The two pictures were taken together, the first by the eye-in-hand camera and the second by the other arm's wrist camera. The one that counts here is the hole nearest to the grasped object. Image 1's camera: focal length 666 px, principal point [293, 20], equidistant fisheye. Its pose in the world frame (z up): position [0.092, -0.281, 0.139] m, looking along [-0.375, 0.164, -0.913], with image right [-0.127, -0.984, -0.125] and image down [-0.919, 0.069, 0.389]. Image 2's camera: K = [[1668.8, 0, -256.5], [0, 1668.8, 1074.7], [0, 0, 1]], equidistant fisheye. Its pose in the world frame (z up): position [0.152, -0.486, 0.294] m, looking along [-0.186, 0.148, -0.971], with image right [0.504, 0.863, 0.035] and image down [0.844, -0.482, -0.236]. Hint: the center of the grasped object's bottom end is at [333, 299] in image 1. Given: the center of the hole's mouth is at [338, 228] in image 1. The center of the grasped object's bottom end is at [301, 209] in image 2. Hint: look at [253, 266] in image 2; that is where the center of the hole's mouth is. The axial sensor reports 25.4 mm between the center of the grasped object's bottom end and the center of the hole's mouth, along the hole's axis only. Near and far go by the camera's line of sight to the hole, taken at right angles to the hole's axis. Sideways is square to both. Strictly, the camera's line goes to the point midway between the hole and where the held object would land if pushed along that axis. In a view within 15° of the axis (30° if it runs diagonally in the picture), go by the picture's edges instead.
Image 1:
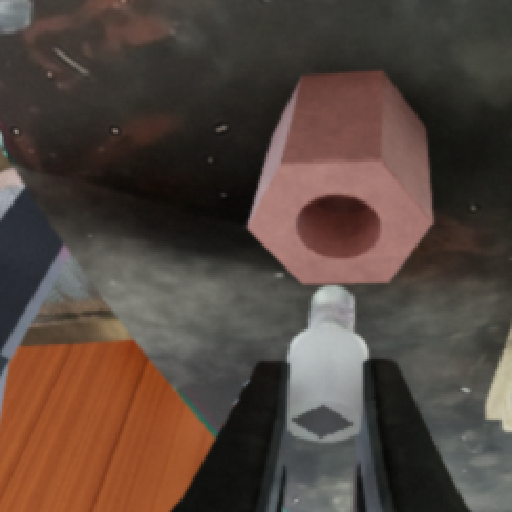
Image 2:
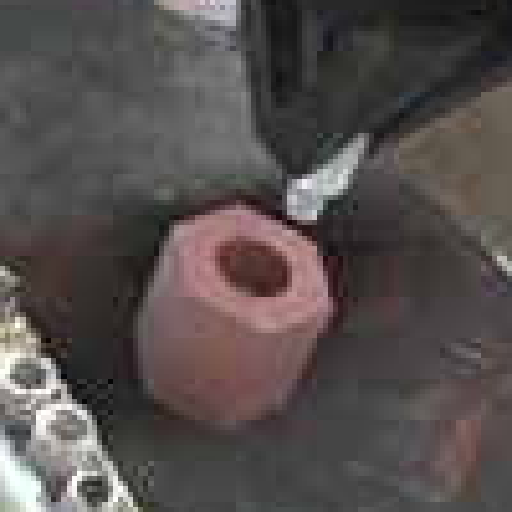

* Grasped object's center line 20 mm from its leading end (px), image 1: [324, 395]
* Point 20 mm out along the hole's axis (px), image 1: [330, 299]
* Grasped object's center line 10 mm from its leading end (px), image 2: [315, 177]
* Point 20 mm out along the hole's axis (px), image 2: [280, 205]
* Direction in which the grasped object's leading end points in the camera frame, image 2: [-0.02, 0.22, 0.98]
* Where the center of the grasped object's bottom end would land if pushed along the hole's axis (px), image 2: [264, 287]
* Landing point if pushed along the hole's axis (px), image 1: [343, 205]
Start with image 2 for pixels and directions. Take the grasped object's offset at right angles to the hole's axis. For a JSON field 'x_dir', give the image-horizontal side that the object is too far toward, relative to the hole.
right
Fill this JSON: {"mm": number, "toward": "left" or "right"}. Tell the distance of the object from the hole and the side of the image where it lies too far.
{"mm": 4.0, "toward": "right"}
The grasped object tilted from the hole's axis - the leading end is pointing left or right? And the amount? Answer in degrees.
0°
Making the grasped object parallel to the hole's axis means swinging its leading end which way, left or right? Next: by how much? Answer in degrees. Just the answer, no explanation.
0°
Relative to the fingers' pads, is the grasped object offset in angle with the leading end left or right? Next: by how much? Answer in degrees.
Left, 3°
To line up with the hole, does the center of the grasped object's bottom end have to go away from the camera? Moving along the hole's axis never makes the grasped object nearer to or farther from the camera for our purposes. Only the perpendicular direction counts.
Yes
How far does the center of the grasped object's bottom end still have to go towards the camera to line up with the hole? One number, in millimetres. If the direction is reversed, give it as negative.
-4.4
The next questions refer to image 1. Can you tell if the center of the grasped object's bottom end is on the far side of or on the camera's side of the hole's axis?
Camera's side
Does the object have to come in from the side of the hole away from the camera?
No
